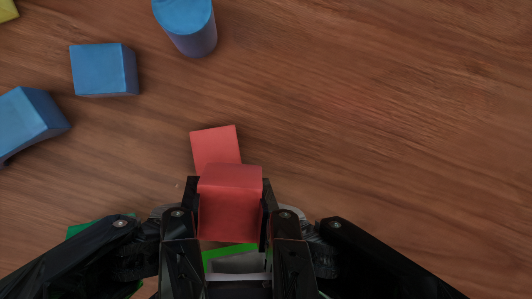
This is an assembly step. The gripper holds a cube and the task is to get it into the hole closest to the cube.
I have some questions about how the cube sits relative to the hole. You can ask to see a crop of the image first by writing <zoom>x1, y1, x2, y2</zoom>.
<zoom>150, 89, 360, 299</zoom>
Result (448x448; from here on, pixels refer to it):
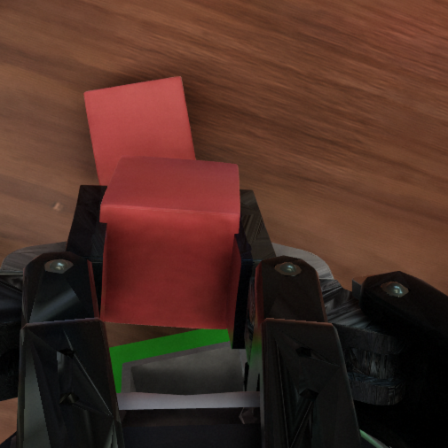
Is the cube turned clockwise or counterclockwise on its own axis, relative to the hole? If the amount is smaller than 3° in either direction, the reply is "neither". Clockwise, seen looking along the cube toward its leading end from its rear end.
clockwise
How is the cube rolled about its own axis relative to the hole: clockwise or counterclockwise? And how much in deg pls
clockwise, 7°
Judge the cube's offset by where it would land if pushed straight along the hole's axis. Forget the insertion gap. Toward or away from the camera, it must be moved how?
Away from the camera
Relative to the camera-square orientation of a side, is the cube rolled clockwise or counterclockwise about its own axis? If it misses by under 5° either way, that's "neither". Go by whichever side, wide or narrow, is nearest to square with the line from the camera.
neither
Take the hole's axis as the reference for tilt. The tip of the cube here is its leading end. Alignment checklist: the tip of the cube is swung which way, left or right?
left
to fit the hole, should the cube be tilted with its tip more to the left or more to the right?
right
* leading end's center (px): (167, 290)
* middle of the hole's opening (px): (188, 392)
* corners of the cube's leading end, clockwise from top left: (116, 256), (228, 263), (228, 331), (95, 322)
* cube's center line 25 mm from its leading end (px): (174, 195)
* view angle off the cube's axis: 59°
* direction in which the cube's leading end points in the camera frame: [-0.09, 0.95, 0.31]
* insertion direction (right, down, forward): [0.13, 0.94, 0.31]
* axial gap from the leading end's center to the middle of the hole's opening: 30.8 mm
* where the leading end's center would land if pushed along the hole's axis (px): (188, 396)
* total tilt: 13°
